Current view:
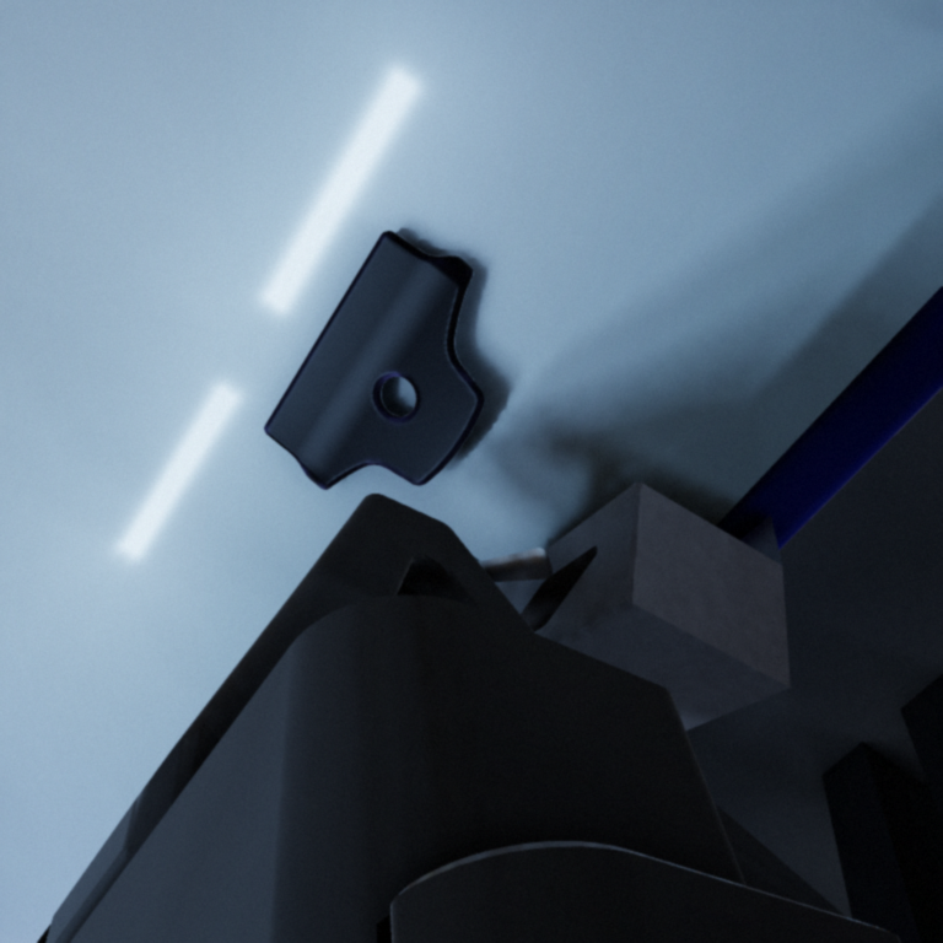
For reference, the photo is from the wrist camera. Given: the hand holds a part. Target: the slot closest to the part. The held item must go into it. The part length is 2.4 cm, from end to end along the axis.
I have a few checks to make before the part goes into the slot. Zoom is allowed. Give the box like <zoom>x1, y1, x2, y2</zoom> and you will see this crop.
<zoom>390, 450, 650, 710</zoom>
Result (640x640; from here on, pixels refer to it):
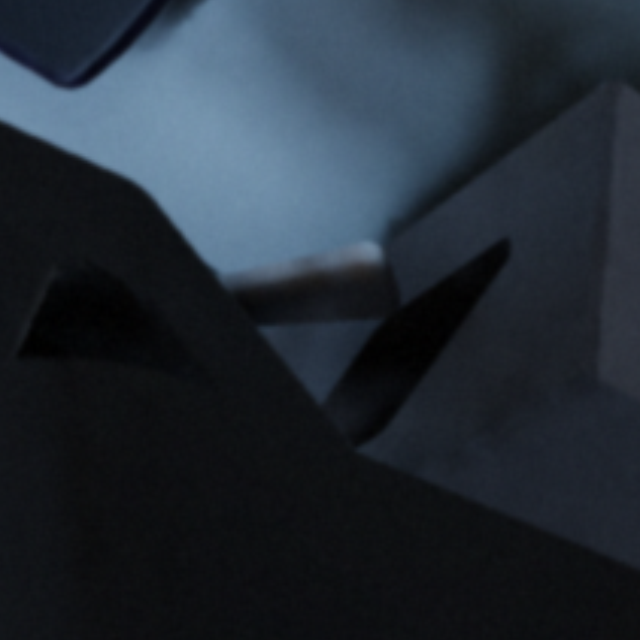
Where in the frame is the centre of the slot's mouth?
[381, 375]
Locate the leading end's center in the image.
[309, 396]
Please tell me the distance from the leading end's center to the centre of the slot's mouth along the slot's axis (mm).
1 mm
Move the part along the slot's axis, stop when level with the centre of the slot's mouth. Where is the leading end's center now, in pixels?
[318, 401]
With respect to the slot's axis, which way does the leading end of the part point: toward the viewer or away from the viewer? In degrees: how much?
Toward, 2°
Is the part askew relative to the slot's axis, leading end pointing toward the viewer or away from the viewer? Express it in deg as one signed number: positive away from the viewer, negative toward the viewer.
-2
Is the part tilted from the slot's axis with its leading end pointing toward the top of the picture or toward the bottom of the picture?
Down
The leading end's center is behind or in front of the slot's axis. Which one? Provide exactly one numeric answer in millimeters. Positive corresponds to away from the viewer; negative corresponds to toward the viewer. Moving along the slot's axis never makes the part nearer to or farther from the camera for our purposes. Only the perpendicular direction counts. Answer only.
+7
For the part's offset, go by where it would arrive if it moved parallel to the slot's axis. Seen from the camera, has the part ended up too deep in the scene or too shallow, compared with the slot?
Too deep
